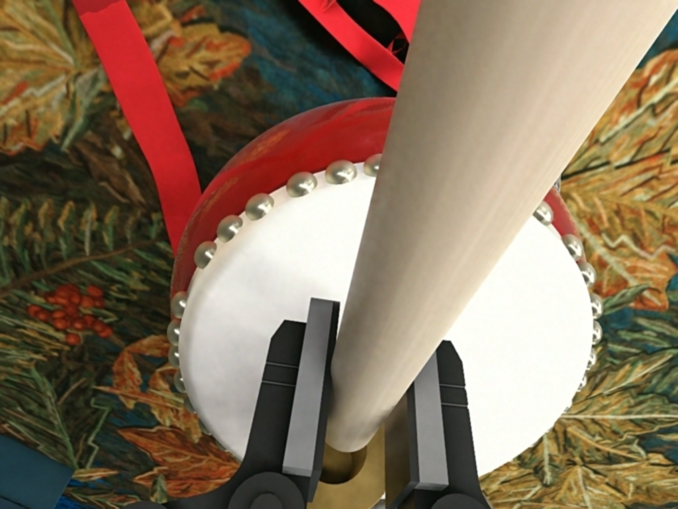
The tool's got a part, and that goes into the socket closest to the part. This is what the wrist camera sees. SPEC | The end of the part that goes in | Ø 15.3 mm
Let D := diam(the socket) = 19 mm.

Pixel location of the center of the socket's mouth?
x=333, y=445
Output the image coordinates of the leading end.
x=346, y=423
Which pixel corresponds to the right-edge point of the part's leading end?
x=374, y=424
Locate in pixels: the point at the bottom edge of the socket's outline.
x=332, y=484
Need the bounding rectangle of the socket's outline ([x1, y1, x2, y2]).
[298, 410, 367, 484]
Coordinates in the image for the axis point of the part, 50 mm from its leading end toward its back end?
x=383, y=341
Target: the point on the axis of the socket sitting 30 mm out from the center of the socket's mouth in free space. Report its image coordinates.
x=361, y=407
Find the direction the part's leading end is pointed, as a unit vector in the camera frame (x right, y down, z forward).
[-0.12, 0.58, 0.80]
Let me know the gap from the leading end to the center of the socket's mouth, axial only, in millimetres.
7.0 mm
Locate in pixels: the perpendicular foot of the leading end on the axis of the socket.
x=338, y=437
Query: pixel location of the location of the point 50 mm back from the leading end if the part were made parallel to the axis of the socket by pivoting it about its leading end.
x=411, y=334
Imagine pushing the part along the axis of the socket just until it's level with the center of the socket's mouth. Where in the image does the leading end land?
x=340, y=431
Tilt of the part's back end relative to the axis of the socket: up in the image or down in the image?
down
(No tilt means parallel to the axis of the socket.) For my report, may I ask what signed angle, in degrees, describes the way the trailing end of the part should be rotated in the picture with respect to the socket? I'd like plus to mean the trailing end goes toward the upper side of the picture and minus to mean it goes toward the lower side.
+2°
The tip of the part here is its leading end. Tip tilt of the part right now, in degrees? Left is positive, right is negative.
-6°
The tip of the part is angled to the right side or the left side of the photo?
It is angled to the right side.
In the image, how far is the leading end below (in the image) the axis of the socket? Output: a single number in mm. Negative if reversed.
-3.9
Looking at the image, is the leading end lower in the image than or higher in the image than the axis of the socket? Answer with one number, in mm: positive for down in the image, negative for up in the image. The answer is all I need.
-3.9
